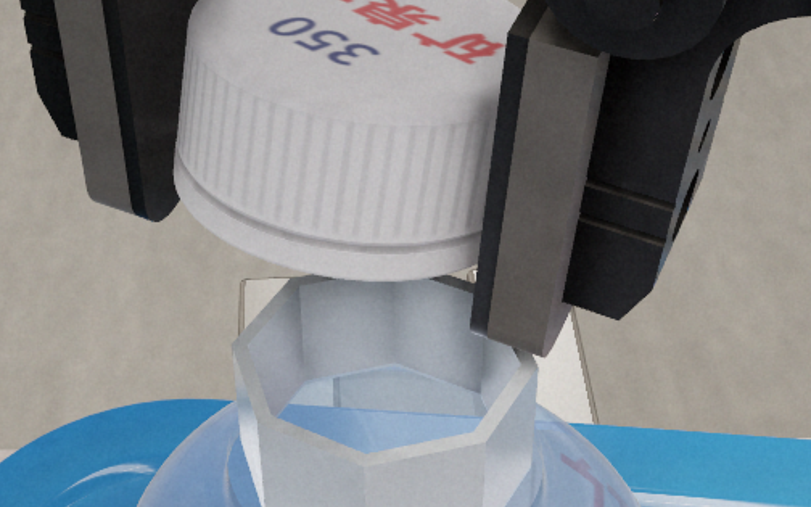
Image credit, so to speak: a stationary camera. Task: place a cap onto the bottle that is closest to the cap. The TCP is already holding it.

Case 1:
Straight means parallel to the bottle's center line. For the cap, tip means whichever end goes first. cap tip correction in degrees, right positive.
9
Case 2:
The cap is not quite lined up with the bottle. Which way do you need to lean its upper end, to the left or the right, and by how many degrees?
To the left, 9°
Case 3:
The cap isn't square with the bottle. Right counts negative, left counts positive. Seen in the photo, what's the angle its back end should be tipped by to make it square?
9°
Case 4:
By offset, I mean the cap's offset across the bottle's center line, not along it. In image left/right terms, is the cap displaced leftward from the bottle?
Yes
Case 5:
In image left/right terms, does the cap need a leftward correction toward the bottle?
No
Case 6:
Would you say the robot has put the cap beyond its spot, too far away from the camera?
Yes
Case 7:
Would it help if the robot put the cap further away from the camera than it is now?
No
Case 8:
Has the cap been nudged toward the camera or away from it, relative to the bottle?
Away from it
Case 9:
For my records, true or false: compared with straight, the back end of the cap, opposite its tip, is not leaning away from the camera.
False
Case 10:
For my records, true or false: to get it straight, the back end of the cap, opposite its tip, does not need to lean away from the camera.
True
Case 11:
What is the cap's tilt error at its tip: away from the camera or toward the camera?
The tip is off by 8° toward the camera.
